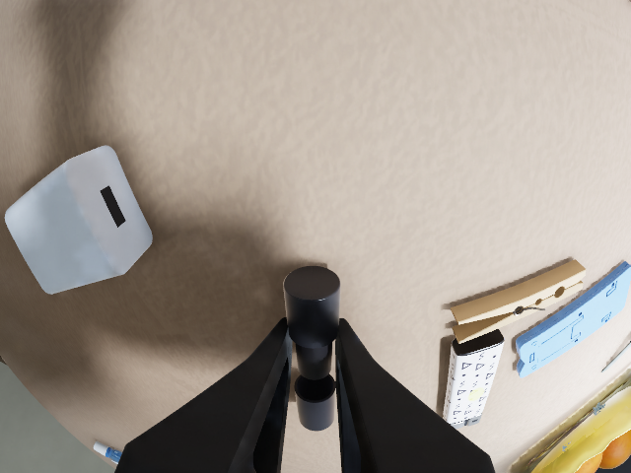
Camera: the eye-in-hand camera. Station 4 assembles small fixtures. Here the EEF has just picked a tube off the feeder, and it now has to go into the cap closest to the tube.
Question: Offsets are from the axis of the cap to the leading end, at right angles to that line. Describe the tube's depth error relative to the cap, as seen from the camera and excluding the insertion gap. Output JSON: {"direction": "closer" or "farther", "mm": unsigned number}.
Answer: {"direction": "farther", "mm": 2}
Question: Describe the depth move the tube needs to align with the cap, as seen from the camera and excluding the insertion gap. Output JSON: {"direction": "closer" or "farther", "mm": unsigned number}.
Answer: {"direction": "closer", "mm": 2}
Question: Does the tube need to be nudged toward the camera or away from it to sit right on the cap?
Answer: Toward it
